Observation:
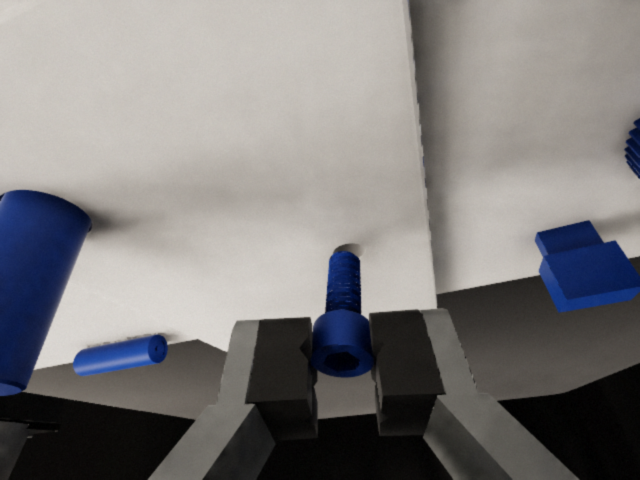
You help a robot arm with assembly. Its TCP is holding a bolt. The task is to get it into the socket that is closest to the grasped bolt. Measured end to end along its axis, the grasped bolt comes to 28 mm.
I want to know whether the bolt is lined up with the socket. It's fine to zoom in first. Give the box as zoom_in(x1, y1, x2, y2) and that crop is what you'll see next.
zoom_in(270, 190, 490, 410)
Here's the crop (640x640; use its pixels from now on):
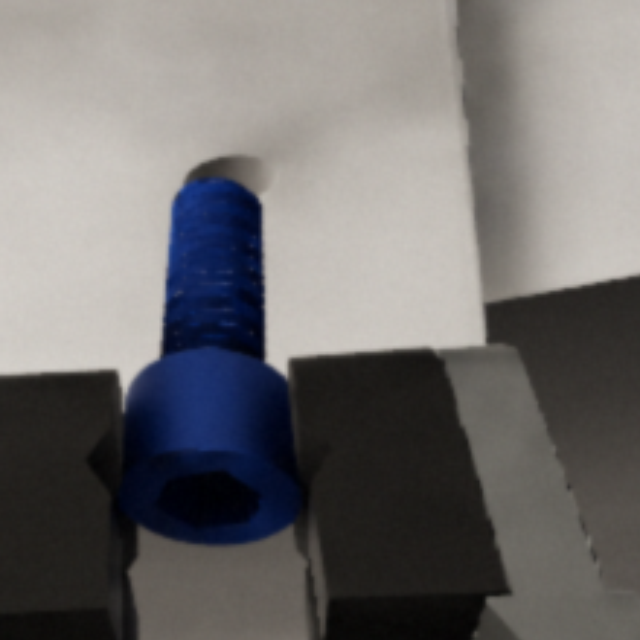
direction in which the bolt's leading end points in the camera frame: [0.07, -0.65, 0.76]
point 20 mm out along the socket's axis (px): (256, 375)
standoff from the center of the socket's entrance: 7 mm
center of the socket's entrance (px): (230, 181)
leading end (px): (216, 208)
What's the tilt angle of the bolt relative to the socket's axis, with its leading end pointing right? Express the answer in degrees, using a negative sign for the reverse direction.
+6
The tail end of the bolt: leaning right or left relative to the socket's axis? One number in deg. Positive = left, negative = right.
+6
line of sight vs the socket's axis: 59°
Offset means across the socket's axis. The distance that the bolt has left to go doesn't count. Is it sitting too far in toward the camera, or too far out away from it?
Too far in toward the camera
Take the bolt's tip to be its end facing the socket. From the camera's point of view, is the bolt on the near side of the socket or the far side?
The near side.
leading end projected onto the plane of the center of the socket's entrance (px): (209, 145)
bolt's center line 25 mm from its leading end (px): (210, 458)
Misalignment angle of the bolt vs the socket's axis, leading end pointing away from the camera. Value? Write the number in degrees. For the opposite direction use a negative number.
+17
